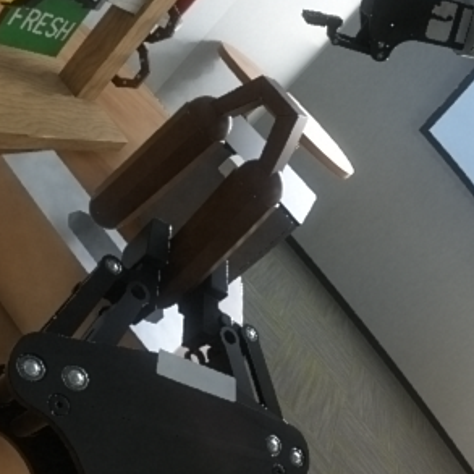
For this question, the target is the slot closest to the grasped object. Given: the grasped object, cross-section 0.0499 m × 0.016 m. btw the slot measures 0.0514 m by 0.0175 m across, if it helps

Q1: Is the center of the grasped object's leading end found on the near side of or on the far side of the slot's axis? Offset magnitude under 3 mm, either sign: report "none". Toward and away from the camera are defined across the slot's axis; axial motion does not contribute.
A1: none
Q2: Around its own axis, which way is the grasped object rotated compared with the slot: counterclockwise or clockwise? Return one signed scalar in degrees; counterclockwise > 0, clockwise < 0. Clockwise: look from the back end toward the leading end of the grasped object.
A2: -9
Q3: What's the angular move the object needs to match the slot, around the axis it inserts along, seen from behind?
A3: 9 degrees counterclockwise
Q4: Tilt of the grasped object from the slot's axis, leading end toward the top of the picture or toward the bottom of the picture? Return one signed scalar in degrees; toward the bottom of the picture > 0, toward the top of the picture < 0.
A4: 0
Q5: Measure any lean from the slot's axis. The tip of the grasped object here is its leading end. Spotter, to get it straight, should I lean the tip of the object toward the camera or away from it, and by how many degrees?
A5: Toward the camera, 5°
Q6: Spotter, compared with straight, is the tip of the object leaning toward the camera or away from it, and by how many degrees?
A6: Away from the camera, 5°
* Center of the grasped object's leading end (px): (121, 258)
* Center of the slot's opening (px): (116, 265)
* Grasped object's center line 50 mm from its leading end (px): (215, 168)
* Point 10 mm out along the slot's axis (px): (133, 249)
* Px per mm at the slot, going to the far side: 1.5
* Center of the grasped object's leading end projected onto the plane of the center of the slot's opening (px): (115, 264)
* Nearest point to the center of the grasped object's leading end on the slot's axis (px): (122, 259)
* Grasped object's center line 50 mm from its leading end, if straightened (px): (219, 164)
